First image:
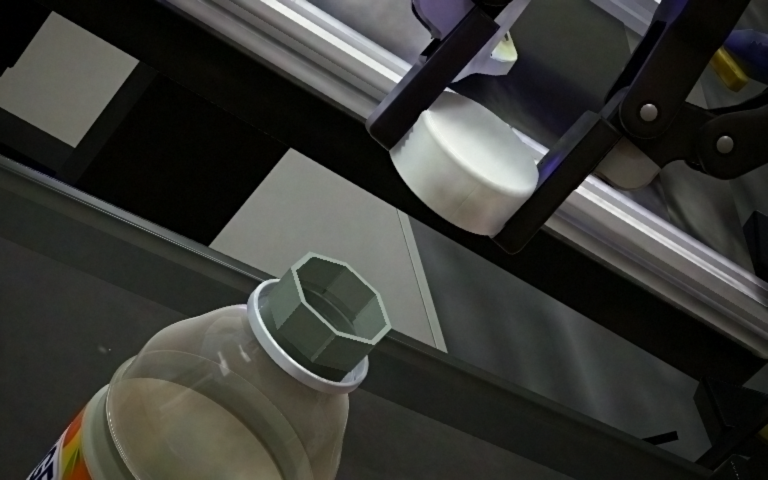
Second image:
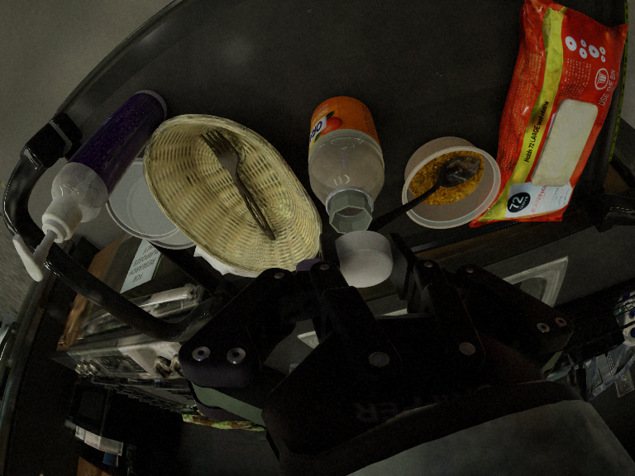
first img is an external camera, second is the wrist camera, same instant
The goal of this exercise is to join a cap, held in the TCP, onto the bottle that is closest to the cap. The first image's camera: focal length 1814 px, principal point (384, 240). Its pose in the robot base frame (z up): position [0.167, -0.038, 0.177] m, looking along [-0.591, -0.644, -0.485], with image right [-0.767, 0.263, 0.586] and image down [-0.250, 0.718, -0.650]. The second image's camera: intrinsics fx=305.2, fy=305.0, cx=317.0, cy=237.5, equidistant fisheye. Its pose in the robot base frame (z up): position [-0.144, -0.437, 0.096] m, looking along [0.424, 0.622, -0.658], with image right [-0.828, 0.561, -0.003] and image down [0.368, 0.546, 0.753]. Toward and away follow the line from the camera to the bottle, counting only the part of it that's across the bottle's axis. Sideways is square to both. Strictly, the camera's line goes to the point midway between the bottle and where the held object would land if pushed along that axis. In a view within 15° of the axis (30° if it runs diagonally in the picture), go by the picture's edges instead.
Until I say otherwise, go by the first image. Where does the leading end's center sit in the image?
(447, 181)
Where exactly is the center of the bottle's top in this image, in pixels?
(342, 297)
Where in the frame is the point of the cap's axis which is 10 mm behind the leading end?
(473, 151)
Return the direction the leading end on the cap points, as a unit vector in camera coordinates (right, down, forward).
[-0.58, 0.67, 0.47]
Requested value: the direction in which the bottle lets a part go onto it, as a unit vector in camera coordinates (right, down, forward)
[-0.59, 0.65, 0.48]
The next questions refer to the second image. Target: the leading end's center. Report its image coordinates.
(360, 251)
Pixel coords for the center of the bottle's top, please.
(351, 221)
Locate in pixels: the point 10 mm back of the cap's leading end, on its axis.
(361, 265)
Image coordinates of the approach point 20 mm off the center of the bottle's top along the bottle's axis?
(353, 244)
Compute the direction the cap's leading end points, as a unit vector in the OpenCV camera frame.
[0.02, -0.74, 0.67]
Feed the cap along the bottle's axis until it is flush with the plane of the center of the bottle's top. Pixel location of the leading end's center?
(355, 207)
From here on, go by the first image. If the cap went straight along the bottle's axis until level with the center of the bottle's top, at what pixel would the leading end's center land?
(360, 278)
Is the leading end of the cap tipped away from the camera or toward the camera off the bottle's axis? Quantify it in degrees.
Toward, 0.9°
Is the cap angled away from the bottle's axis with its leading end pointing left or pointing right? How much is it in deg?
Right, 1.2°
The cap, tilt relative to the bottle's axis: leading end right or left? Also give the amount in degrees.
Right, 1.2°
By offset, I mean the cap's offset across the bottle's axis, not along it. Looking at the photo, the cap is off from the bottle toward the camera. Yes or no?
No
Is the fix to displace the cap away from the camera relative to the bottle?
No
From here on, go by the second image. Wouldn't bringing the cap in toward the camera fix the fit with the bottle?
No
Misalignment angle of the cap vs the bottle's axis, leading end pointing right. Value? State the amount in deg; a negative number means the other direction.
0.8
